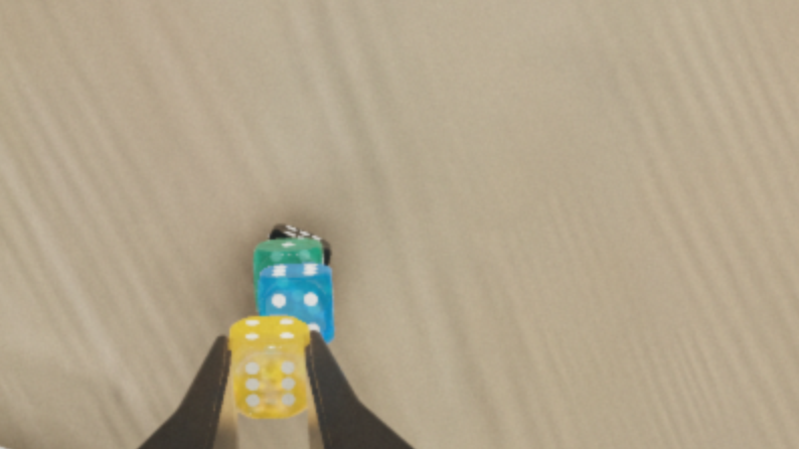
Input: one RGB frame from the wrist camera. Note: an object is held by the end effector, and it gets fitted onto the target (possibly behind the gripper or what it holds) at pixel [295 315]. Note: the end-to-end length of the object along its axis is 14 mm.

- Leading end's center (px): (270, 349)
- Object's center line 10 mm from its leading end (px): (270, 373)
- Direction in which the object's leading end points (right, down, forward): [0.00, -0.33, 0.94]
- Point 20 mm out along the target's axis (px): (290, 348)
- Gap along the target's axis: 8.0 mm
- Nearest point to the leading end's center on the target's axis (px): (293, 327)
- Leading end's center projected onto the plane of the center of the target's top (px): (272, 336)

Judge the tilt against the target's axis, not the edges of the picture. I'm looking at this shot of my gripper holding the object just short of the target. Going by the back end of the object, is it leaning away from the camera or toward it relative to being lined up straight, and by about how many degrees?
Away from the camera, 5.6°

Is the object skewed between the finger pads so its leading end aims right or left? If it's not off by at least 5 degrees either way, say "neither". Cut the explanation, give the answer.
neither

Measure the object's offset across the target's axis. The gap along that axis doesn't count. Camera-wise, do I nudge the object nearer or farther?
nearer

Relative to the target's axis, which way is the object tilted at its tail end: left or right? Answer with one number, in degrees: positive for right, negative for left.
+4.6

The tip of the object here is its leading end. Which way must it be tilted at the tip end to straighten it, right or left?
right
